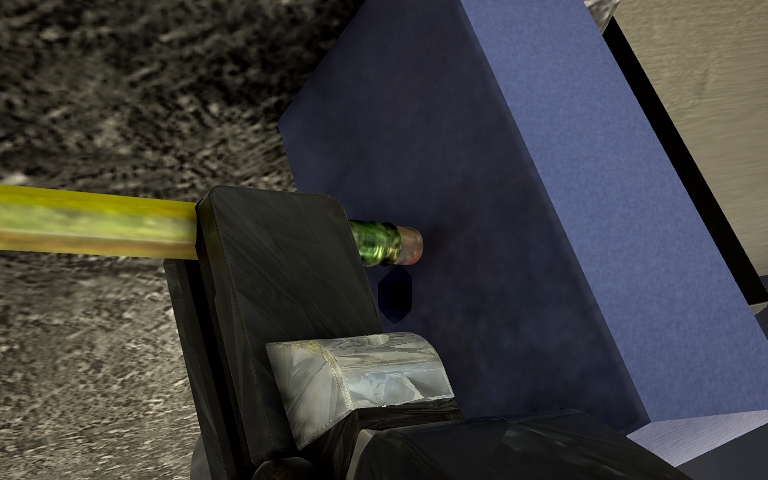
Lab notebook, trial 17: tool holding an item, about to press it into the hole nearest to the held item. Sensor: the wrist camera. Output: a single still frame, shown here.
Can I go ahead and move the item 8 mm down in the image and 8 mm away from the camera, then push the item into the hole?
Yes. It's already straight, so go ahead.
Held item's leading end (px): (413, 246)
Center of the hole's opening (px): (394, 292)
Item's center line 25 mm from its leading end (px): (283, 237)
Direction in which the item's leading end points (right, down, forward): [0.79, 0.06, 0.61]
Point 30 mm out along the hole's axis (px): (241, 288)
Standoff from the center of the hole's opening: 3 mm
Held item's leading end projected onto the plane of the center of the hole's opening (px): (426, 247)
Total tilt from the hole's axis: 1°
